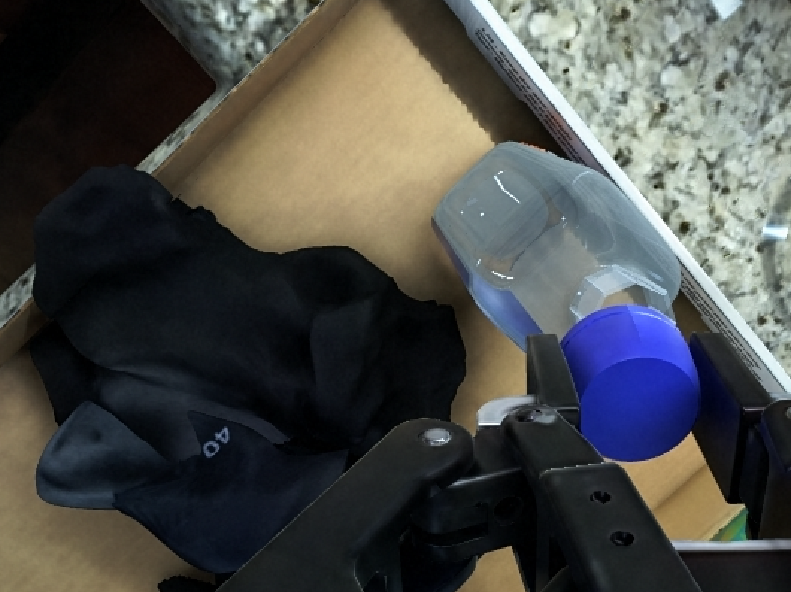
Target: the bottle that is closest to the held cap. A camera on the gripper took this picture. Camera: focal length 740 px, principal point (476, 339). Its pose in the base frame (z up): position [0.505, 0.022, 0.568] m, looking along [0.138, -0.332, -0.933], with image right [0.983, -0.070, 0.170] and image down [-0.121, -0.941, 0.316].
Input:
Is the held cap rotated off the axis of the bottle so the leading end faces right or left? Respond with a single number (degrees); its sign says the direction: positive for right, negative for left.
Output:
+9

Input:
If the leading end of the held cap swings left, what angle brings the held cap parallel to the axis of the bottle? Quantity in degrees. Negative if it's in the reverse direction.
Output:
+9

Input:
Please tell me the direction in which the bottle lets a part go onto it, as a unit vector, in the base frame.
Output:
[0.00, 0.00, -1.00]

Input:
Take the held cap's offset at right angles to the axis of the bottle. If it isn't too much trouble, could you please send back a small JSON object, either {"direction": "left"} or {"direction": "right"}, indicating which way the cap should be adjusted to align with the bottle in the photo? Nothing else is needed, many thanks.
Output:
{"direction": "right"}

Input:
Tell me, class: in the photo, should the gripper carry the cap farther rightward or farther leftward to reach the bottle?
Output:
It should carry it farther rightward.

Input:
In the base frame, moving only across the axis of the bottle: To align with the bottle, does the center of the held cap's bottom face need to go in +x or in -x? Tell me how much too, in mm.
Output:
+x, 15 mm

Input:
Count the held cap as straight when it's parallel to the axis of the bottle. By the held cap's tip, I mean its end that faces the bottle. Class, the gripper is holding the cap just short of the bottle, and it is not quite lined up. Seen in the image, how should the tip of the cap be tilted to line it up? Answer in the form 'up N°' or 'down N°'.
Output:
down 5°

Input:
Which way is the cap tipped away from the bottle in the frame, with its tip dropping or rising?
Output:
rising

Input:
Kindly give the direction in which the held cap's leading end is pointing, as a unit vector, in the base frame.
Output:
[0.16, 0.08, -0.98]

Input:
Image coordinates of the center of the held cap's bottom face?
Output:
(619, 365)

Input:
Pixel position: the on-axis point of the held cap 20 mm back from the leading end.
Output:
(636, 407)

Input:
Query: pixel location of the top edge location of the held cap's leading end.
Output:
(624, 302)

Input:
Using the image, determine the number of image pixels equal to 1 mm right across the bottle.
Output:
3.4

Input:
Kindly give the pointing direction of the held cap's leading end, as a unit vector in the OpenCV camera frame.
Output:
[-0.01, -0.41, 0.91]

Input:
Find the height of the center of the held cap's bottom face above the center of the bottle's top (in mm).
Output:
31 mm

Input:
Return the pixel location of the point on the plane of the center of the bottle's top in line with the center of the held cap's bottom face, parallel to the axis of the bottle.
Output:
(579, 326)
